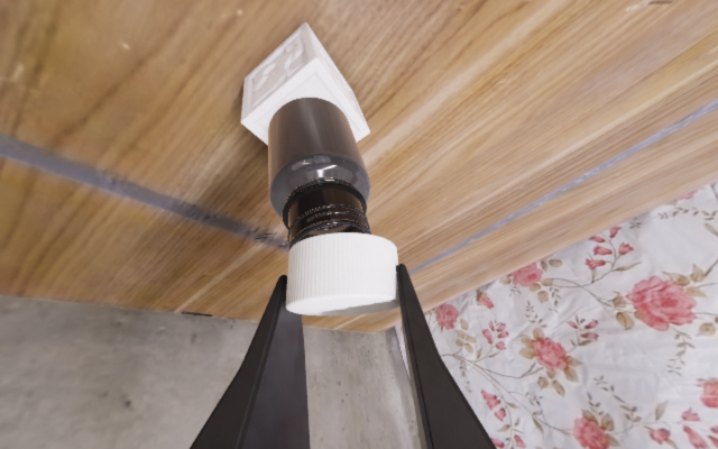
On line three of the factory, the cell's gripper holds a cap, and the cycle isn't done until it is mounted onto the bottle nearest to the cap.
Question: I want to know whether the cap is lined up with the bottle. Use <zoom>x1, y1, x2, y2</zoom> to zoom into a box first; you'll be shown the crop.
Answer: <zoom>240, 160, 440, 360</zoom>
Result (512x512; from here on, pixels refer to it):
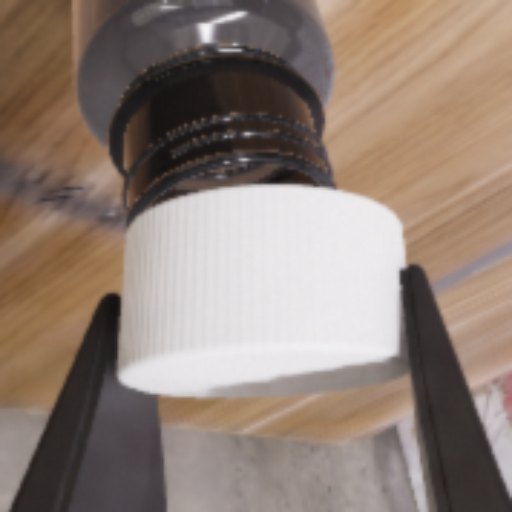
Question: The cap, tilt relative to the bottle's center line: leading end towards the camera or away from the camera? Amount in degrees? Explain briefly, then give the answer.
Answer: If it were straight, the cap would be seen about 59° from end-on
It's seen about 70° from end-on
Its back end leans 70 - 59 = 11° away from the camera, so its leading end points towards the camera
=> 11 degrees towards
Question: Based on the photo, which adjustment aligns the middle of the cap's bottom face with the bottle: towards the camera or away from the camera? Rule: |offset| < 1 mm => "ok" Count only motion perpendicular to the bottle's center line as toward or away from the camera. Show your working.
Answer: Leading end at (265, 239), bottle at (236, 226)
Gap along the axis ≈ 8.5 mm
Pushed straight on, it lands at (254, 190)
Its miss has a component of 31.5 px towards the camera
Scale that way ≈ 3.7 px/mm
Offset = 31.5 / 3.7 = 8.5 mm
=> Away
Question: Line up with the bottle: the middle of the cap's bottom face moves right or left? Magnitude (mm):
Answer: 3.7 mm left
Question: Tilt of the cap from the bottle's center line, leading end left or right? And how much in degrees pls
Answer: 10 degrees right
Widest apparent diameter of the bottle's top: 217 px
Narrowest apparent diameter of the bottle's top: 116 px
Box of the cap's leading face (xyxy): [126, 183, 401, 278]
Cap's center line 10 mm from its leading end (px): (267, 311)
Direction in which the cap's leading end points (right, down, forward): [-0.05, -0.90, 0.44]
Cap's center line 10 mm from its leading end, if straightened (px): (280, 305)
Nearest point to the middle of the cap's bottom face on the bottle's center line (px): (246, 274)
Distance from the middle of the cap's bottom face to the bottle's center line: 9.3 mm
